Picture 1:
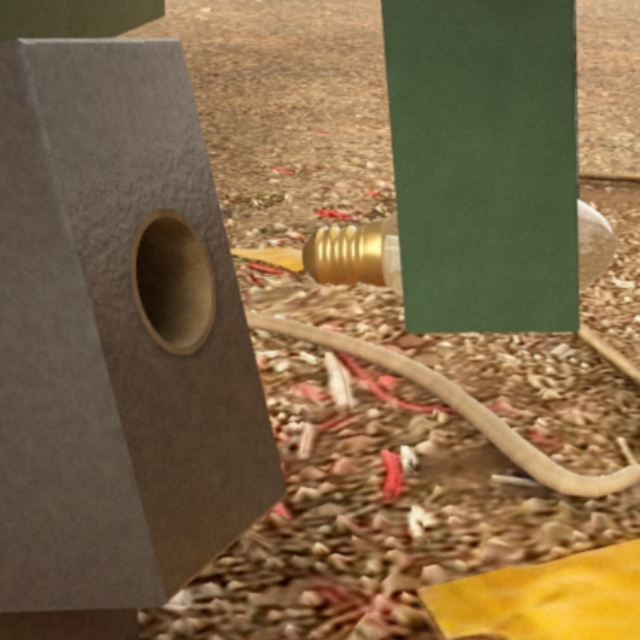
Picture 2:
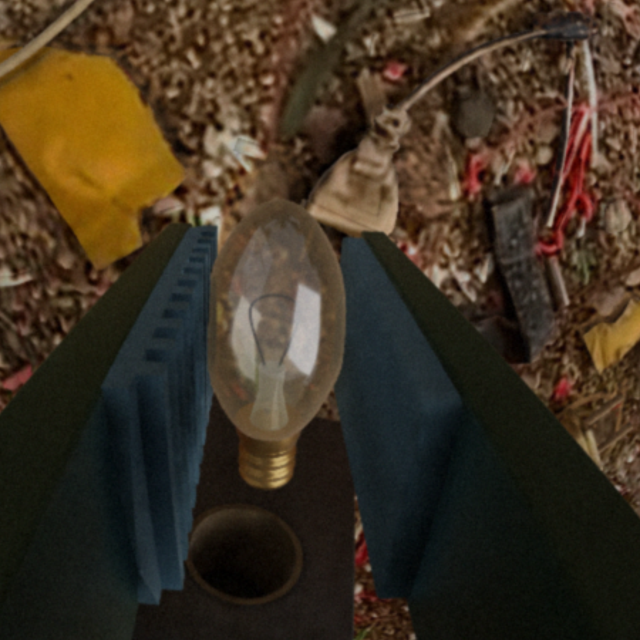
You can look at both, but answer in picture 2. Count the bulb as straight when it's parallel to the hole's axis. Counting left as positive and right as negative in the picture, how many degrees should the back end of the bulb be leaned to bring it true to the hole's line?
-10.2°
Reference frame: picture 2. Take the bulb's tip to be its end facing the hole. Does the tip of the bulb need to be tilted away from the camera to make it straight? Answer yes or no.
yes
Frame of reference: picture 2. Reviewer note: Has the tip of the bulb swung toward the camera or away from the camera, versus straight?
The tip has swung 7.1° toward the camera.
